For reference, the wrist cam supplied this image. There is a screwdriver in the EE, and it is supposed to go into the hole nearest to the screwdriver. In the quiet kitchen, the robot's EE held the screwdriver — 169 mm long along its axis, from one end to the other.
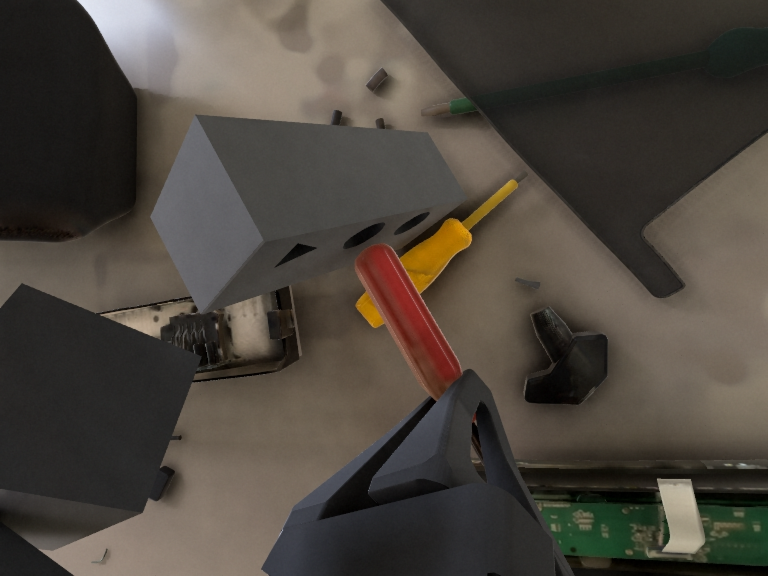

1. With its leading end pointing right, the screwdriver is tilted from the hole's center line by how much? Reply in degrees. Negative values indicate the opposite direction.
0

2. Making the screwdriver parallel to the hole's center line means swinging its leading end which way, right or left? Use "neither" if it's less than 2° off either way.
neither

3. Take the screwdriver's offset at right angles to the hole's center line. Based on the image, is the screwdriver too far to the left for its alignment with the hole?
Yes

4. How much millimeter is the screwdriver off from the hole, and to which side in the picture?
1.2 mm to the left

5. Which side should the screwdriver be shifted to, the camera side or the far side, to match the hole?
The camera side, 6.3 mm.

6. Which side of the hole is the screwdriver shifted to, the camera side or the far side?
The far side, 6.3 mm.
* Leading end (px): (367, 248)
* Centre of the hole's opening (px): (364, 236)
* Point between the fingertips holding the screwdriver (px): (464, 389)
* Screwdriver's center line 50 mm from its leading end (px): (430, 356)
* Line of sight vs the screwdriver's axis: 78°
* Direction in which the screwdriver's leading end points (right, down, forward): [-0.50, -0.86, 0.10]
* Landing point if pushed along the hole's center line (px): (363, 240)
